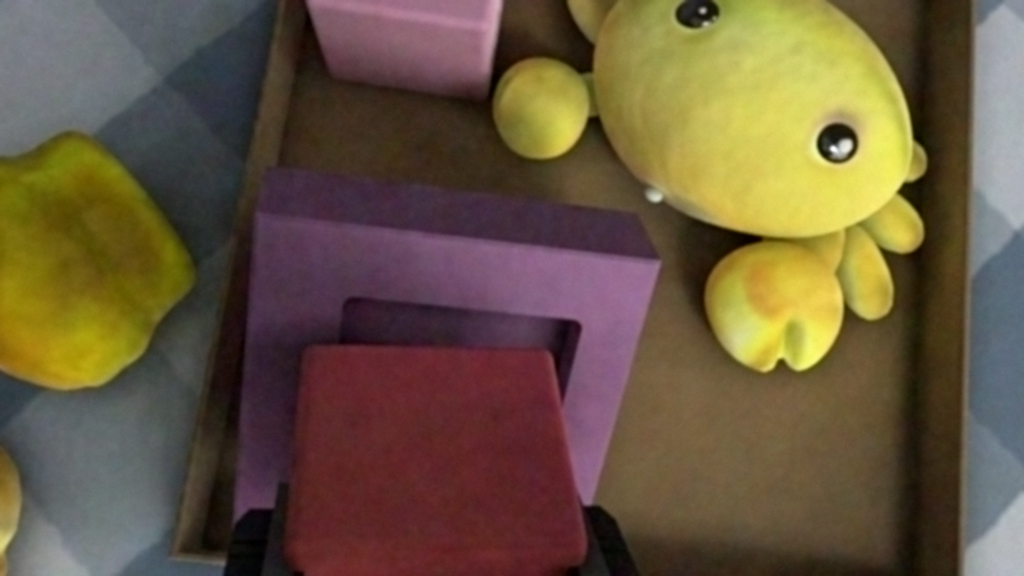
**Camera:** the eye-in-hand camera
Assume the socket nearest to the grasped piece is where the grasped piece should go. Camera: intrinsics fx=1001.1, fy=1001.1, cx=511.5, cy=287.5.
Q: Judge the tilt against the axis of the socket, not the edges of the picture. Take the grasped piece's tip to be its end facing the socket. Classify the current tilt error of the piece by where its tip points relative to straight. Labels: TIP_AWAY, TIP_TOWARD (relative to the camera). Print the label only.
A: TIP_TOWARD
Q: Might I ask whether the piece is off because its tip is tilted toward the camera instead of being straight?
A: Yes
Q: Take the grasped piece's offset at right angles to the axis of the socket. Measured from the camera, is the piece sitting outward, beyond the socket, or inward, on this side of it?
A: Outward
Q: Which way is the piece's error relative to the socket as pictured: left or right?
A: Left
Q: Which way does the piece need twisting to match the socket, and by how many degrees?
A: Clockwise, 5°
